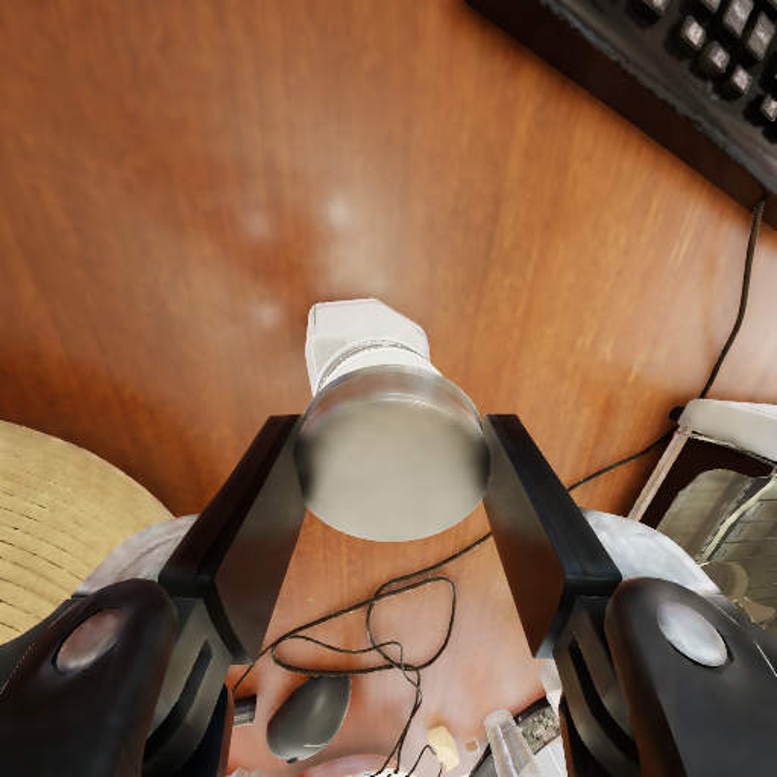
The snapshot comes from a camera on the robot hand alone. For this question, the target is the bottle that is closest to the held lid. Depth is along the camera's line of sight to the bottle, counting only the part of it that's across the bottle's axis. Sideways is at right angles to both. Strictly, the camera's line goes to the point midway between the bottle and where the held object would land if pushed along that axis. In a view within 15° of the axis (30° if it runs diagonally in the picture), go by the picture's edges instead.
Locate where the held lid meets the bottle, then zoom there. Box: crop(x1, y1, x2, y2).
crop(230, 270, 570, 610)
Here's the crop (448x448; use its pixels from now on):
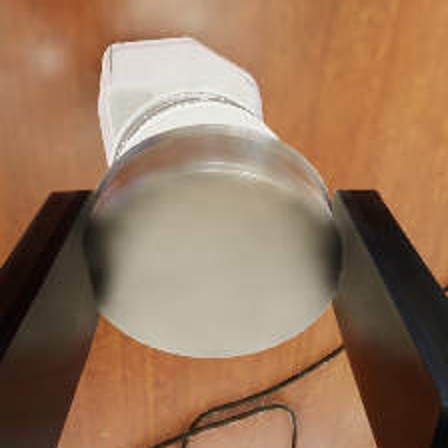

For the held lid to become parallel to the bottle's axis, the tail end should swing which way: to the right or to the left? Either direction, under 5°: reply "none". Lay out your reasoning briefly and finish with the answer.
Leading end at (211, 230)
10 mm back along its center line: (210, 269)
If it were straight, that would be at (224, 263)
The difference has a component of 15.3 px to the left
At about 6.05 px/mm, that's 15.3 / 6.05 = 2.5 mm
Its tail end leans asin(2.5 / 10) = 14° that way, so its leading end points to the right
Final answer: right

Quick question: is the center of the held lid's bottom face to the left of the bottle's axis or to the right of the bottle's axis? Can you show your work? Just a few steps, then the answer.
Leading end at (211, 230), bottle at (206, 197)
Gap along the axis ≈ 11.7 mm
Pushed straight on, it lands at (199, 200)
Its miss has a component of 8.0 px to the left
Scale that way ≈ 4.68 px/mm
Offset = 8.0 / 4.68 = 1.7 mm
Final answer: left

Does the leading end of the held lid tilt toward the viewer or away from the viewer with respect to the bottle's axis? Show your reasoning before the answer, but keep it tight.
Leading end at (211, 230)
10 mm back along its center line: (210, 269)
If it were straight, that would be at (224, 263)
The difference has a component of 1.6 px away from the viewer
At about 4.76 px/mm, that's 1.6 / 4.76 = 0.3 mm
Its tail end leans asin(0.3 / 10) = 2° that way, so its leading end points toward the viewer
Final answer: toward

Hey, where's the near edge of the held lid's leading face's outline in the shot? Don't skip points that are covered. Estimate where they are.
(165, 128)

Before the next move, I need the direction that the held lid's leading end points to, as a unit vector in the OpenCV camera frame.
[0.01, -0.49, 0.87]

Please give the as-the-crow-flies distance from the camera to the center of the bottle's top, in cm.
8.7 cm

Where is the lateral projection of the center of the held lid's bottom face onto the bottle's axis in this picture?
(219, 226)

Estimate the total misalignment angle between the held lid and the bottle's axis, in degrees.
15°
